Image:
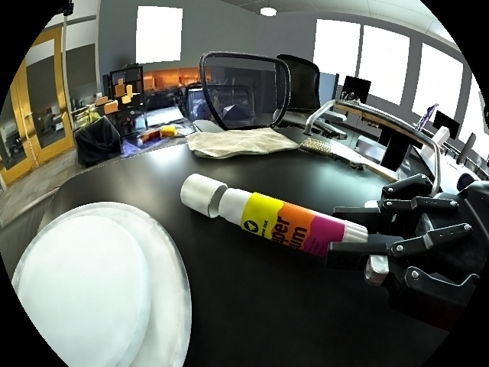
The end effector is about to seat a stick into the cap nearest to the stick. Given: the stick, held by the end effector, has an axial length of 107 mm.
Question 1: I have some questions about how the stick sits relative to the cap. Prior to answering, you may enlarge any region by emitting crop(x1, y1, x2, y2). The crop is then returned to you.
crop(160, 120, 330, 290)
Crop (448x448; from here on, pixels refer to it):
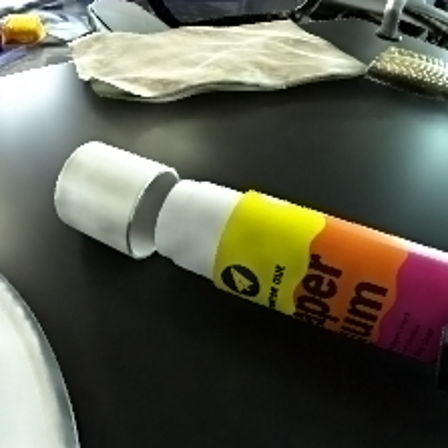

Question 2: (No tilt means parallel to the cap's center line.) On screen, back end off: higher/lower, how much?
Higher, 2°

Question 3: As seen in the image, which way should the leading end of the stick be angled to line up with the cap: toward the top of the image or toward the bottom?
top

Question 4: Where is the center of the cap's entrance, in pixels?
[155, 214]

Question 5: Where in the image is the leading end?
[174, 216]

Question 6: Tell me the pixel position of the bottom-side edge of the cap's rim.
[138, 256]

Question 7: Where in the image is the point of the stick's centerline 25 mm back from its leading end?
[250, 244]

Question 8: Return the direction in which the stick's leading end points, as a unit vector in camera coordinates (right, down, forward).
[-0.90, -0.28, 0.34]

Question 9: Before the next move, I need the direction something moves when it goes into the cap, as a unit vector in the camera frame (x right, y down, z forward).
[-0.89, -0.31, 0.34]

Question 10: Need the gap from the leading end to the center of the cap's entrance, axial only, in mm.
7.1 mm

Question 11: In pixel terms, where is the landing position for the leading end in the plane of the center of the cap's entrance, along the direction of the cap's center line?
[155, 208]

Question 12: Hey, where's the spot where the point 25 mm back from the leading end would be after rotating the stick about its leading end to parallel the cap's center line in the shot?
[249, 247]

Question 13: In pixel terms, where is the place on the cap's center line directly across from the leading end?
[175, 222]
